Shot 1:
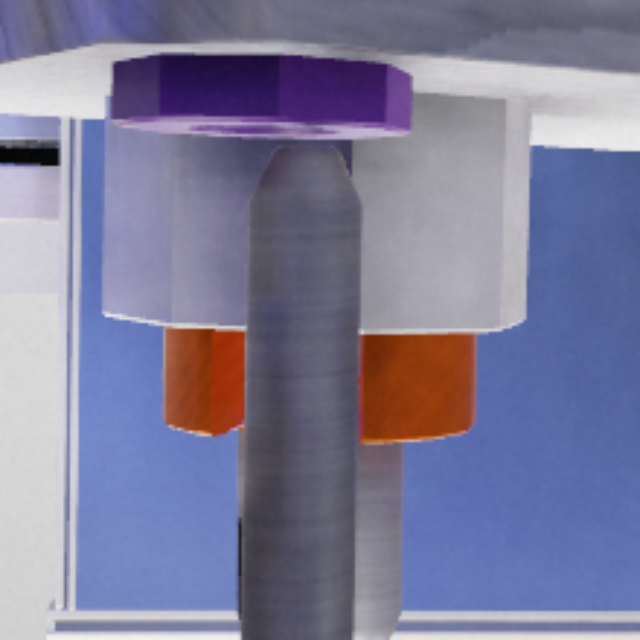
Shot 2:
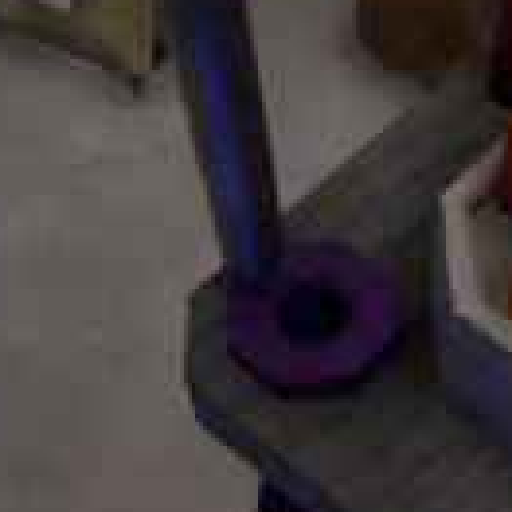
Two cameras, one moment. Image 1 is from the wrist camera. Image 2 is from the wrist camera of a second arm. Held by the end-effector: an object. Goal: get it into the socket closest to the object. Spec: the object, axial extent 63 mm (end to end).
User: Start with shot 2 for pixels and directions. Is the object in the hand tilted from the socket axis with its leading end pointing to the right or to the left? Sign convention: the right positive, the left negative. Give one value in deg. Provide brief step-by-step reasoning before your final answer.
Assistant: Leading end at (257, 269)
30 mm back along its center line: (211, 45)
If it were straight, that would be at (218, 47)
The difference has a component of 7.4 px to the left
At about 12.24 px/mm, that's 7.4 / 12.24 = 0.6 mm
Its back end leans asin(0.6 / 30) = 1° that way, so its leading end points to the right
=> 1
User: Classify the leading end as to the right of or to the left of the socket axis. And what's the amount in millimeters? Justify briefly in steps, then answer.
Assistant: Leading end at (257, 269), socket at (311, 307)
Gap along the axis ≈ 1.2 mm
Pushed straight in, it lands at (258, 276)
Its miss has a component of 48.6 px to the left
Scale that way ≈ 9.28 px/mm
Offset = 48.6 / 9.28 = 5.2 mm
=> 5.2 mm left
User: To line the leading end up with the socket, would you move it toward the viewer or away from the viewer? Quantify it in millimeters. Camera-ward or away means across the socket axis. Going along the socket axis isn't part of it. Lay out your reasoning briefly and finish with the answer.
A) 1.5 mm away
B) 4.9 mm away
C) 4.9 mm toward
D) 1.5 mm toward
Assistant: Shot 2: leading end at (257, 269), socket at (311, 307)
Shot 1: leading end at (306, 145), socket at (263, 130)
Let g be the gap along the axis, d the offset away from shot 2's camera, and s the offset to the right in shot 2
s ≈ -5.2 mm
In shot 2 it looks 4.6 mm out along the axis: 0.58 g + 0.82 d + 0.03 s = 4.6
In shot 1 it looks 0.9 mm out along the axis: 1.0 g - 0.02 d + 0.05 s = 0.9
Solving: g = 1.3 mm, d = 4.9 mm
=> C
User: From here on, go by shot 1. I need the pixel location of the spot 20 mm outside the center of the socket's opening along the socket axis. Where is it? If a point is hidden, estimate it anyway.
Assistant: (257, 436)
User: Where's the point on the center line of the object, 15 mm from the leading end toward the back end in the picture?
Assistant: (301, 391)
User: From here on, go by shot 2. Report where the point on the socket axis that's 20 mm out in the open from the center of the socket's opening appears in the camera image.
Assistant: (298, 179)
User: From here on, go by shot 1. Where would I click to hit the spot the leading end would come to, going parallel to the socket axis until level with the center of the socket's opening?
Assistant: (307, 125)
